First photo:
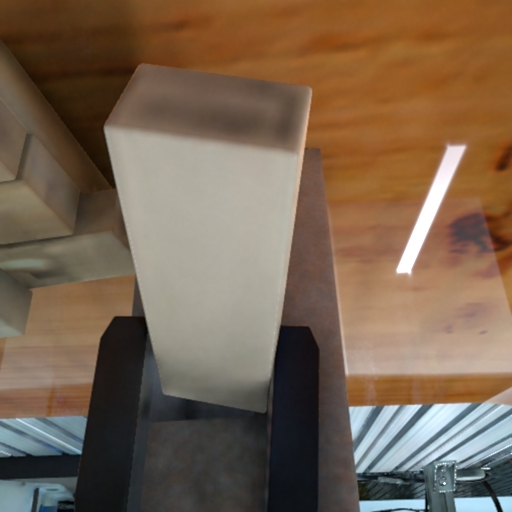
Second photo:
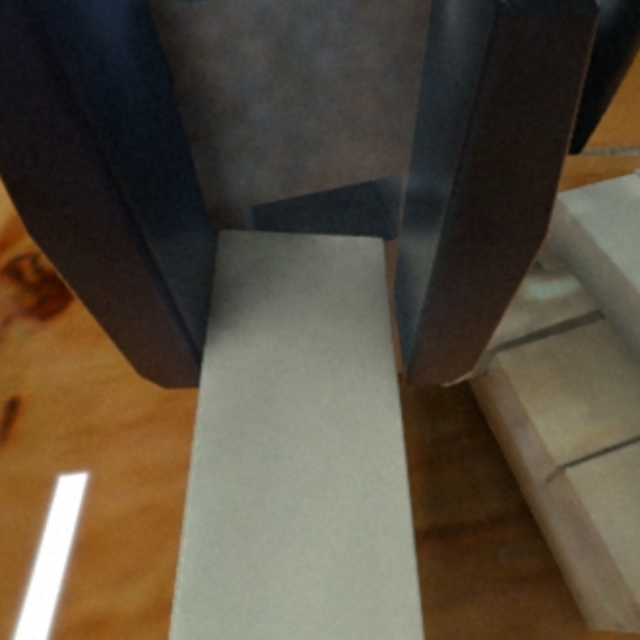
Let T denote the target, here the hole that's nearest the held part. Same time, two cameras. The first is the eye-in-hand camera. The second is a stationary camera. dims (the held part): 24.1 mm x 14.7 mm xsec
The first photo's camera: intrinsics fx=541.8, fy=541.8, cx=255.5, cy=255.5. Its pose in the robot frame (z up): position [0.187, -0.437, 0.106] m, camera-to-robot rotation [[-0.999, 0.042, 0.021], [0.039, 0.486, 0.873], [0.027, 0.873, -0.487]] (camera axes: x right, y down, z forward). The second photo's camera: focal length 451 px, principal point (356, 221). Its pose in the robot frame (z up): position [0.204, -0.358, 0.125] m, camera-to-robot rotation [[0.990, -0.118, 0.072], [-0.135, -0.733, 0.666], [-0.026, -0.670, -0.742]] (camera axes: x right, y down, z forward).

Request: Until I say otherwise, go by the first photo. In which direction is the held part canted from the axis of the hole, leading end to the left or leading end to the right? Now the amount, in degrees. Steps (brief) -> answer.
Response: Leading end at (220, 375)
50 mm back along its center line: (216, 234)
If it were straight, that would be at (145, 282)
The difference has a component of 64.3 px to the right
At about 6.09 px/mm, that's 64.3 / 6.09 = 10.6 mm
Its tail end leans asin(10.6 / 50) = 12° that way, so its leading end points to the left
So: left, 12°
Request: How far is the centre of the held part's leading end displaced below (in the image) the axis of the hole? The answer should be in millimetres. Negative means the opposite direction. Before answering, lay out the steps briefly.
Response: Leading end at (220, 375), hole at (202, 385)
Gap along the axis ≈ 4.3 mm
Pushed straight in, it lands at (224, 380)
Its miss has a component of 4.0 px toward the top of the picture
Scale that way ≈ 4.1 px/mm
Offset = 4.0 / 4.1 = 1.0 mm
So: -1.0
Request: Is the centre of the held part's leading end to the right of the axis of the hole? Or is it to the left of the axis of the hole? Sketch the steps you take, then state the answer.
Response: Leading end at (220, 375), hole at (202, 385)
Gap along the axis ≈ 4.3 mm
Pushed straight in, it lands at (224, 380)
Its miss has a component of 22.5 px to the right
Scale that way ≈ 4.03 px/mm
Offset = 22.5 / 4.03 = 5.6 mm
So: right
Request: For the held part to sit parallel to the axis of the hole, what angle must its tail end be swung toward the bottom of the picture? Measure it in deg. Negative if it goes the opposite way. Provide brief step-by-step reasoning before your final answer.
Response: Leading end at (220, 375)
50 mm back along its center line: (216, 234)
If it were straight, that would be at (145, 282)
The difference has a component of 48.7 px toward the top of the picture
At about 5.55 px/mm, that's 48.7 / 5.55 = 8.8 mm
Its tail end leans asin(8.8 / 50) = 10° that way, so its leading end points toward the bottom of the picture
So: 10
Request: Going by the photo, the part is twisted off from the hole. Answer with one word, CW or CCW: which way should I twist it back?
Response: CCW
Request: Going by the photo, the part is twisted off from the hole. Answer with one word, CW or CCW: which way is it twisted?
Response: CW
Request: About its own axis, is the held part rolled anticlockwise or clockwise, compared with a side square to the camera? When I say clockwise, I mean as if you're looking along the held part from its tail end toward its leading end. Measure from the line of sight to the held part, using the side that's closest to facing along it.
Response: clockwise
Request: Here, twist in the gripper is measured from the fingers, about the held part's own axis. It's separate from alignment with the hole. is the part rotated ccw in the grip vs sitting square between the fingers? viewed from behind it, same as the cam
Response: no
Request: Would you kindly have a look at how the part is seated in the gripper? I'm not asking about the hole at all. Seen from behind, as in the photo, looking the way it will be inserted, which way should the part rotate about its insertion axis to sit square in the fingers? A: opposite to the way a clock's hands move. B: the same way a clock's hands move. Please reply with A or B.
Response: A
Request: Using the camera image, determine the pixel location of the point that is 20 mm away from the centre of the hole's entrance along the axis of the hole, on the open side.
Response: (177, 360)
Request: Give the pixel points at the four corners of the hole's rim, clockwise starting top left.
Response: (154, 358), (252, 349), (254, 415), (149, 422)
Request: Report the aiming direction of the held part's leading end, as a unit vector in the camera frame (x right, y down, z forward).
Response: [-0.04, 0.63, 0.78]
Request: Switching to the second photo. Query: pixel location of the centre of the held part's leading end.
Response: (299, 255)
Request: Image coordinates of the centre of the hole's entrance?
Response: (327, 225)
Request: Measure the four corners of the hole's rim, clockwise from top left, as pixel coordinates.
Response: (240, 208), (401, 174), (397, 238), (260, 271)
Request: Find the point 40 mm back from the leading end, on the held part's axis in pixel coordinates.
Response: (296, 571)
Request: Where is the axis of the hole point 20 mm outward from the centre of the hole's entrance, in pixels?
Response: (360, 329)
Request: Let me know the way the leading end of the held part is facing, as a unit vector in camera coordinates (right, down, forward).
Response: [-0.06, -0.84, 0.53]
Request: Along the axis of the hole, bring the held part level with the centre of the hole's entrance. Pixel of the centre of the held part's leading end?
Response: (294, 235)
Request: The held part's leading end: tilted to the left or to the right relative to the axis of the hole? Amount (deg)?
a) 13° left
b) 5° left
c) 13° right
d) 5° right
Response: c
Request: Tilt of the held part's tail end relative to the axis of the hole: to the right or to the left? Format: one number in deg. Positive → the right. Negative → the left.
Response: -13
